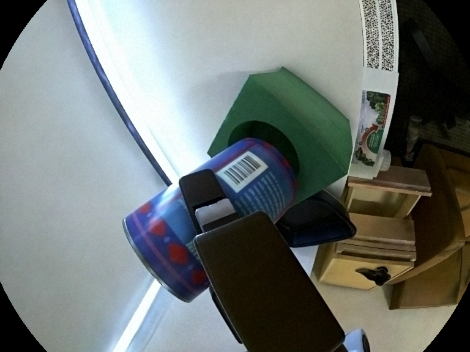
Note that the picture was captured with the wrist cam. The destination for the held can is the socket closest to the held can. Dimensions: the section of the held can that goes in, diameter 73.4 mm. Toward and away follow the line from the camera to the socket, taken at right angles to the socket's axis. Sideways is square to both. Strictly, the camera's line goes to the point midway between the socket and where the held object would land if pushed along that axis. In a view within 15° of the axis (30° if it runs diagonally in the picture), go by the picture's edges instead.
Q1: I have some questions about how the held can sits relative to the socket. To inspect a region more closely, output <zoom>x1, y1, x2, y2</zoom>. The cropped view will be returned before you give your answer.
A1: <zoom>130, 0, 400, 270</zoom>
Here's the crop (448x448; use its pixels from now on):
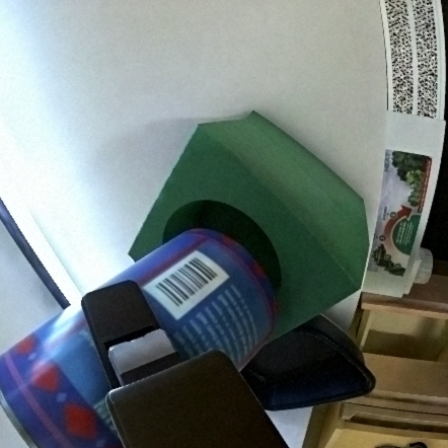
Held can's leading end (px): (221, 289)
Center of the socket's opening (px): (216, 266)
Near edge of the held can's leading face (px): (256, 258)
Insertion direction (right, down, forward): [0.61, -0.50, 0.61]
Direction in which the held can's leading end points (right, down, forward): [0.71, -0.53, 0.46]
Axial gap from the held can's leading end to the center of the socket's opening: 8 mm
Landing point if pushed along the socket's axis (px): (228, 282)
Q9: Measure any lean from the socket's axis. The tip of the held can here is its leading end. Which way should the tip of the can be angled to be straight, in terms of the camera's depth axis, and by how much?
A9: Away from the camera, 10°
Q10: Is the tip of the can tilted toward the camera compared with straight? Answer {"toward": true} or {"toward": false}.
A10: {"toward": true}
